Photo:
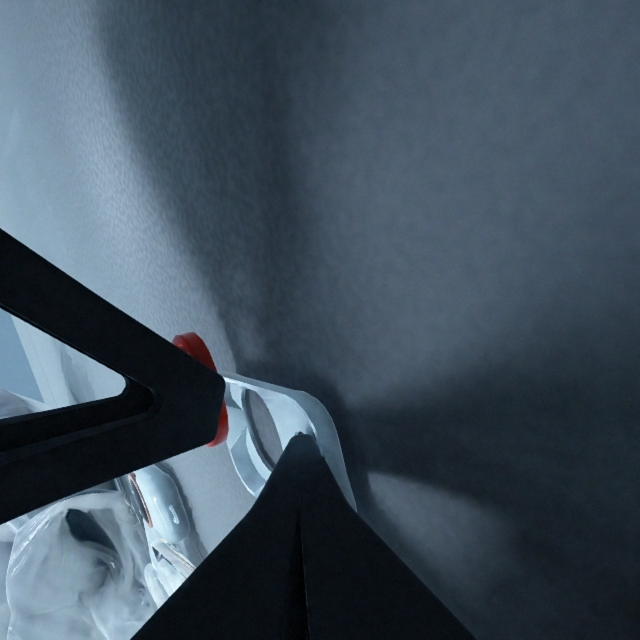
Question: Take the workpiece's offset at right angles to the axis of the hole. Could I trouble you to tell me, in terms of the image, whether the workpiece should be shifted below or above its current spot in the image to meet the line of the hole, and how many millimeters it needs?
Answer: Below, 20.7 mm
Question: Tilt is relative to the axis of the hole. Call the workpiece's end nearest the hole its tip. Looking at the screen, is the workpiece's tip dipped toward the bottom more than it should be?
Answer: Yes
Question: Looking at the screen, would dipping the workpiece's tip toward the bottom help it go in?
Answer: No
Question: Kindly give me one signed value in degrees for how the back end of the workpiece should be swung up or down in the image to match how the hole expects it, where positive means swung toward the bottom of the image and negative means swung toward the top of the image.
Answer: +4°
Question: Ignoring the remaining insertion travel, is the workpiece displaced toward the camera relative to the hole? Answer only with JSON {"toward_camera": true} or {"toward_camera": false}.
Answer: {"toward_camera": false}
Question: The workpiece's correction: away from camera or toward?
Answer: Toward the camera.
